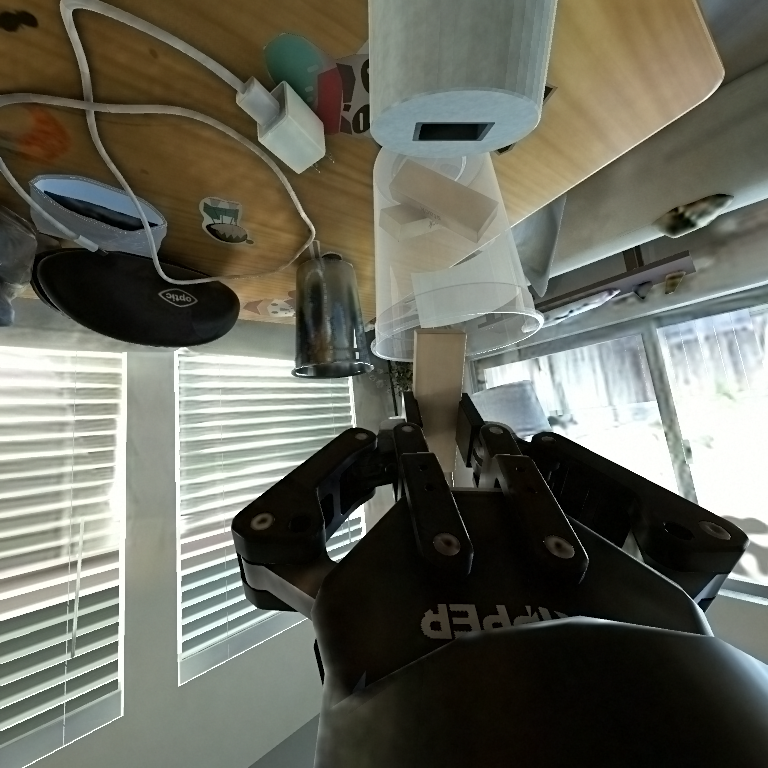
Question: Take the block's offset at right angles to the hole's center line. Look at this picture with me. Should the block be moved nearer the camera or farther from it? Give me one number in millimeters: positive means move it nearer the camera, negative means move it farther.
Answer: +4.2 mm

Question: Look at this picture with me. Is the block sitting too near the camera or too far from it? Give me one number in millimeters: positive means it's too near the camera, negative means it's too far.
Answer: -4.2 mm

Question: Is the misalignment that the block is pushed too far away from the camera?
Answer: Yes

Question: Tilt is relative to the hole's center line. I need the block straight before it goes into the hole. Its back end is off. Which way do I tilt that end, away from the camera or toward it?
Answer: Away from the camera.

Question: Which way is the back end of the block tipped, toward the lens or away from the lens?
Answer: Toward the lens

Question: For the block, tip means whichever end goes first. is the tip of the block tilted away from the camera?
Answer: yes
